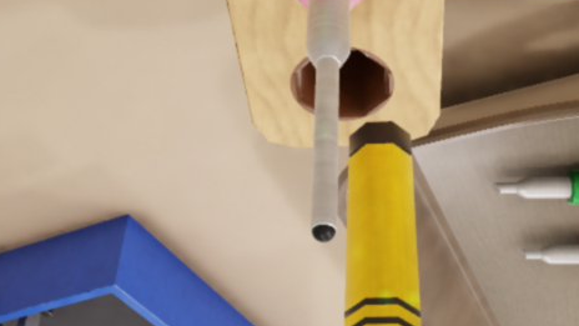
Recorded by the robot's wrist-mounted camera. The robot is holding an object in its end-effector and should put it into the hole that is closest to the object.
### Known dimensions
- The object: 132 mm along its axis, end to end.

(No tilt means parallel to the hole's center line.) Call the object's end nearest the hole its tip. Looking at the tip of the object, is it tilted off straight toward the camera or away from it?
Away
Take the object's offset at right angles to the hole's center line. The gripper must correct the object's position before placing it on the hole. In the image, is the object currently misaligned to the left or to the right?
To the right
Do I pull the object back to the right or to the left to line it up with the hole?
left
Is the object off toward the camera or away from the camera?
toward the camera
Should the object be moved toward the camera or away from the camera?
away from the camera
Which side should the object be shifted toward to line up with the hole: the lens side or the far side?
the far side
